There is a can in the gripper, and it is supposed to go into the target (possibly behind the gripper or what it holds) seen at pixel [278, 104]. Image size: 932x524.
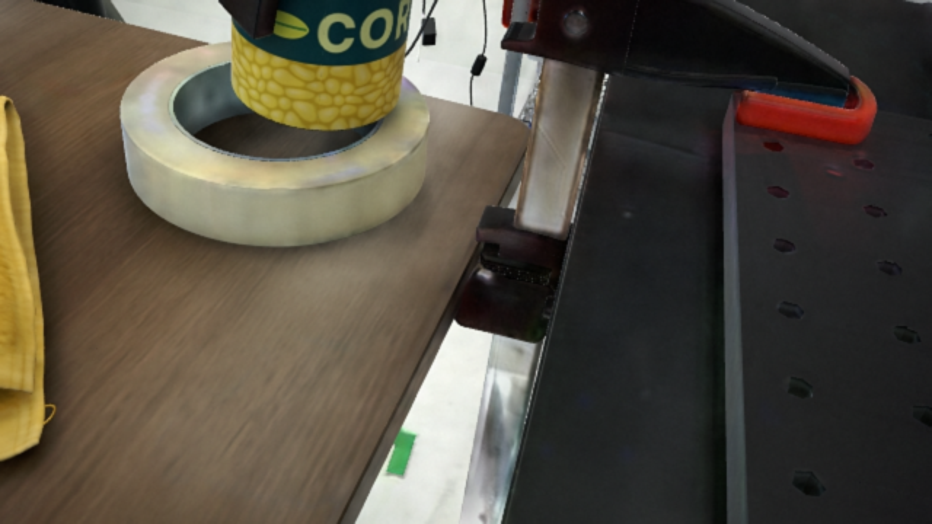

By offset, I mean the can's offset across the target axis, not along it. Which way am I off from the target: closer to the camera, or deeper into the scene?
Deeper into the scene.
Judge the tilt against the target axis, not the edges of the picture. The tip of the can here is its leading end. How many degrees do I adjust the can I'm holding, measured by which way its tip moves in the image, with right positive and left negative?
2°
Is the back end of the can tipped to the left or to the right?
right
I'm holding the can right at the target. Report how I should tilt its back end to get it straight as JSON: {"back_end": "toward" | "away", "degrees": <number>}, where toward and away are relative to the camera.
{"back_end": "away", "degrees": 4}
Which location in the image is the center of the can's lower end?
x=316, y=84
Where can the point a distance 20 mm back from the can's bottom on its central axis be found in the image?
x=320, y=37
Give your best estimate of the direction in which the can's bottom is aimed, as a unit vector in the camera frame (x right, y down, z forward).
[-0.16, 0.74, 0.65]
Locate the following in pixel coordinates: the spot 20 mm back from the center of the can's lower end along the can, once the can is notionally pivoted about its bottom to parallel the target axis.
x=317, y=35
